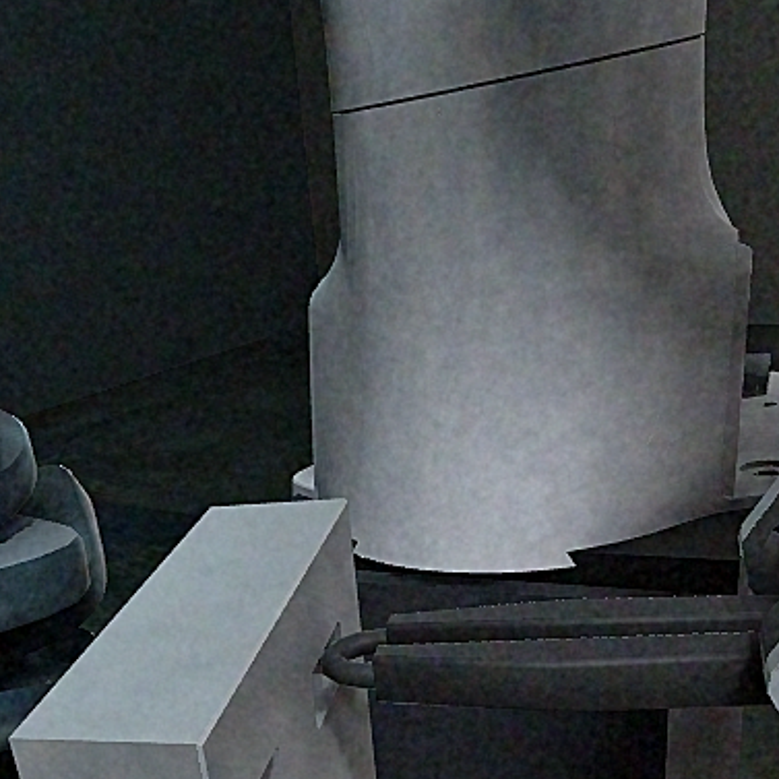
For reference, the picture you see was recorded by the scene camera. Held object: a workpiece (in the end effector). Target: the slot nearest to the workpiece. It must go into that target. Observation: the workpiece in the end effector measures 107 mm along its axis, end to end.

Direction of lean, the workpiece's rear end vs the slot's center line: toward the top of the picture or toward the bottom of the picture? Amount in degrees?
1° up
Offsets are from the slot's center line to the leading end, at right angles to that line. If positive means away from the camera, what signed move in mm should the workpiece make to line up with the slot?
+9.9 mm
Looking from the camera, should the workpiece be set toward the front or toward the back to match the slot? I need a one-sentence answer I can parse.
It should be set toward the back.
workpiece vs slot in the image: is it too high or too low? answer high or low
high
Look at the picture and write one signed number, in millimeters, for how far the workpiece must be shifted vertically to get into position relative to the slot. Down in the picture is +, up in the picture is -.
+2.4 mm
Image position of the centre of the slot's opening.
(329, 673)
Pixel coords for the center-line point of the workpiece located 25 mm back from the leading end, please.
(486, 655)
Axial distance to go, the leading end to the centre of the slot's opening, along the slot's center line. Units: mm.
1.1 mm
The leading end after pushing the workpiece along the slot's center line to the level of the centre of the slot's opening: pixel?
(313, 659)
